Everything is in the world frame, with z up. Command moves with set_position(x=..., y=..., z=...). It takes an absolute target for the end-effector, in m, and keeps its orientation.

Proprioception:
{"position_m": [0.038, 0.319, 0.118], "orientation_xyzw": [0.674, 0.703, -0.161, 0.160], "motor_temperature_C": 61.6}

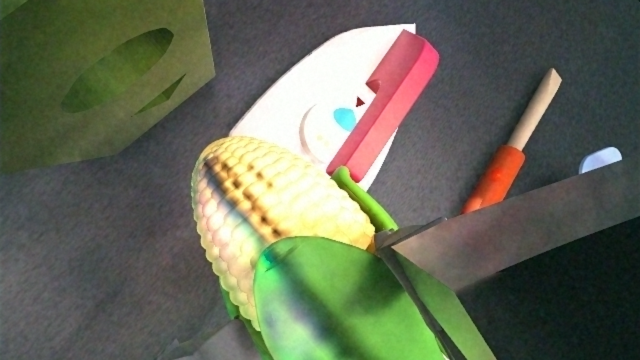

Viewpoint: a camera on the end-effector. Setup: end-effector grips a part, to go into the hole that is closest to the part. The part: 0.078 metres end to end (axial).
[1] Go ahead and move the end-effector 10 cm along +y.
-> set_position(x=0.038, y=0.419, z=0.118)
